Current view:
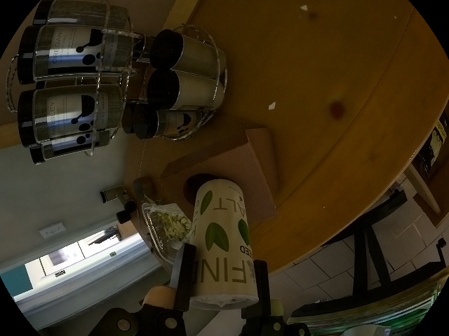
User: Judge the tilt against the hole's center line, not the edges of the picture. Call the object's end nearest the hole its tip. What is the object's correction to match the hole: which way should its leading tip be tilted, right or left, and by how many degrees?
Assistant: Right, 3 degrees
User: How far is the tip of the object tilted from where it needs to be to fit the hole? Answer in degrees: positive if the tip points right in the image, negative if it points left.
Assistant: -3°
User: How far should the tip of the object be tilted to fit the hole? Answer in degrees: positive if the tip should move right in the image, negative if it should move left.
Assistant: +3°
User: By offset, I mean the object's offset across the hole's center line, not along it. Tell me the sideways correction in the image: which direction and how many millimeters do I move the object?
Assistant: Left, 12.8 mm
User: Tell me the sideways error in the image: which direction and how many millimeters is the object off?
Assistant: Right, 12.8 mm
